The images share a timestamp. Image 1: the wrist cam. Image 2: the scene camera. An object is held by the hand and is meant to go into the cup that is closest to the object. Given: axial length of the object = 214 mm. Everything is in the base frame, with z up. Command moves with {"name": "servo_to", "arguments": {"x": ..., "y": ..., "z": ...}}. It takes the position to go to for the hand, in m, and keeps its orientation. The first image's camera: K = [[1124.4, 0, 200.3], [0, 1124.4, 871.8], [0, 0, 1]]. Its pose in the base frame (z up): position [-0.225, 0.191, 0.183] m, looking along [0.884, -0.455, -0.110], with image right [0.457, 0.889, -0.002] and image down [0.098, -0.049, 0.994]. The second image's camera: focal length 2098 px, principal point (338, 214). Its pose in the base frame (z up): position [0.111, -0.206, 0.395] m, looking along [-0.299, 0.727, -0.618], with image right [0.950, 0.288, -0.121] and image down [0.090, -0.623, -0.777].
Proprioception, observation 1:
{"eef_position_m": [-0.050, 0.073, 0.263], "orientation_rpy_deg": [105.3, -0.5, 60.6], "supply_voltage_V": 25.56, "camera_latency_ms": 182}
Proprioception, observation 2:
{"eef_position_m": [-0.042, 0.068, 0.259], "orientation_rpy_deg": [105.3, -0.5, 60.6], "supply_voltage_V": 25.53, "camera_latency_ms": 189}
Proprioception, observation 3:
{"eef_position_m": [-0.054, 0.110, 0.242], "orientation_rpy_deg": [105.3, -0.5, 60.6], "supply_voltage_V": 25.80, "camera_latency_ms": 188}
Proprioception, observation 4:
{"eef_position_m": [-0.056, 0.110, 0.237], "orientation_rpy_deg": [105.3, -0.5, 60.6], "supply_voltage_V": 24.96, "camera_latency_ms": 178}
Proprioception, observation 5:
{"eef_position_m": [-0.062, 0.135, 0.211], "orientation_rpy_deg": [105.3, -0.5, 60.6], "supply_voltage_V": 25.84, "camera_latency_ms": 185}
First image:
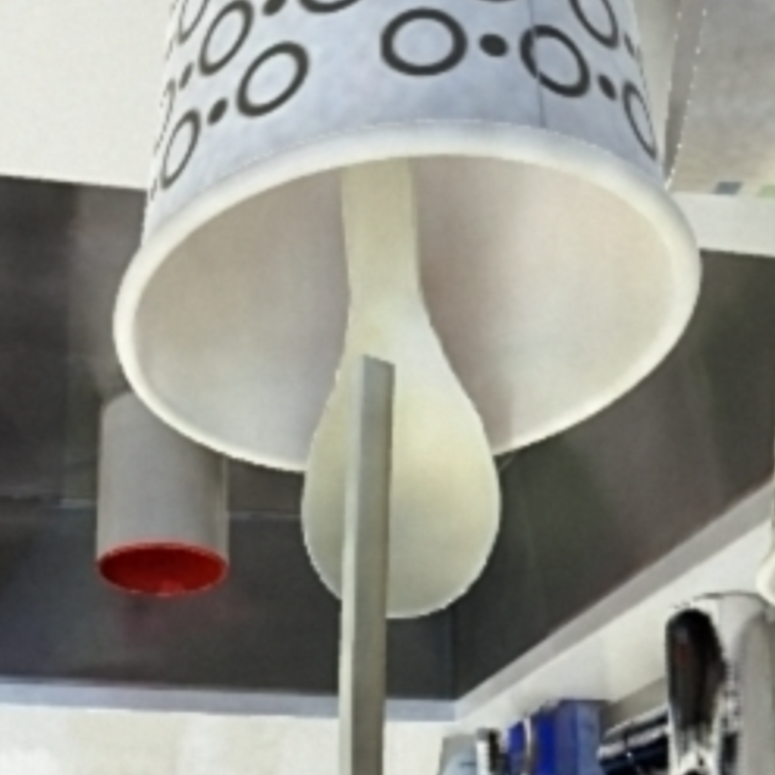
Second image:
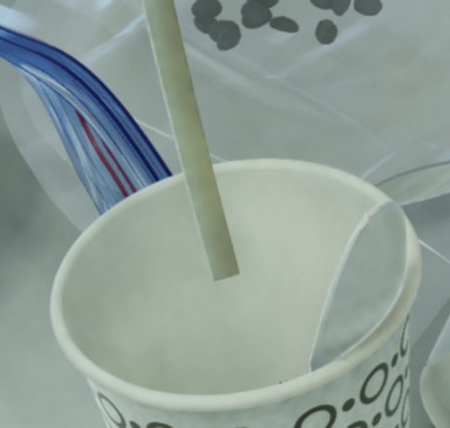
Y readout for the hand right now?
0.135 m
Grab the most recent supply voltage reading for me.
25.84 V
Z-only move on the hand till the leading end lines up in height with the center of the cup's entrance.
{"name": "servo_to", "arguments": {"x": -0.062, "y": 0.135, "z": 0.209}}
